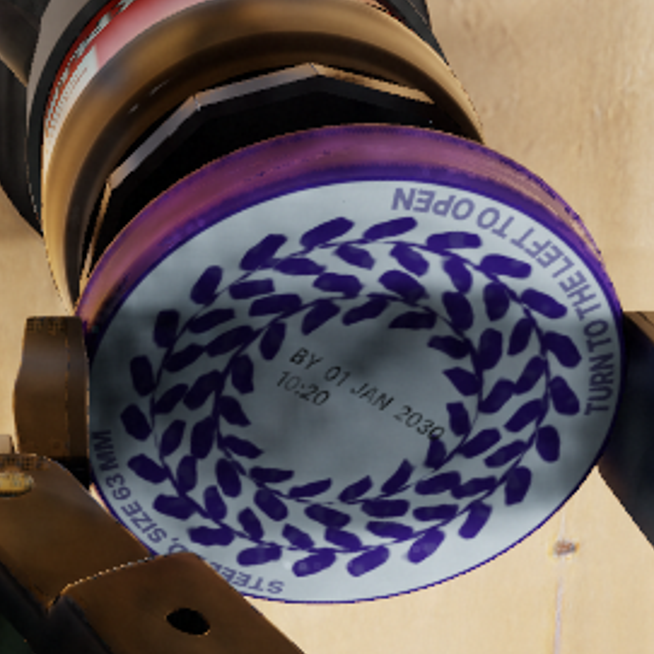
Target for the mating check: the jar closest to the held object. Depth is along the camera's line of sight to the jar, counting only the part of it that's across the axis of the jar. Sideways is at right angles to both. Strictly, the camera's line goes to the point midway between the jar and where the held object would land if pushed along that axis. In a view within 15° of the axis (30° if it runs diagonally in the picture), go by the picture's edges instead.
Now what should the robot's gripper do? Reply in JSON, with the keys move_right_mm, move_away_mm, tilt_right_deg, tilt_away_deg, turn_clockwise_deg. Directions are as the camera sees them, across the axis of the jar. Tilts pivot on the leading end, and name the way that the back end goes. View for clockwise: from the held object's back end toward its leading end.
{"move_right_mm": 0.2, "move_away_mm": -2.4, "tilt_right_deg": 5, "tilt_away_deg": -12, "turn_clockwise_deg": 0}
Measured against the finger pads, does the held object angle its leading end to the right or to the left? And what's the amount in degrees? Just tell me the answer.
0°
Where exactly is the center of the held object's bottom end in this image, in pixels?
(336, 364)
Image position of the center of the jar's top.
(307, 298)
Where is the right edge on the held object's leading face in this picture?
(604, 266)
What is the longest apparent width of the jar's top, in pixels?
451
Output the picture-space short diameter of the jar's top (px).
409
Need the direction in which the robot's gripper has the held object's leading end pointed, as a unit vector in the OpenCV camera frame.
[-0.02, -0.53, 0.85]
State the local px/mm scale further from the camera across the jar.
6.9
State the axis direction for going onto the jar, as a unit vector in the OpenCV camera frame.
[-0.01, -0.33, 0.94]
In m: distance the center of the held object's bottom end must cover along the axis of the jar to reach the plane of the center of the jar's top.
0.016 m
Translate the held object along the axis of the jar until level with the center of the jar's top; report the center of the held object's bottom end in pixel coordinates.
(313, 313)
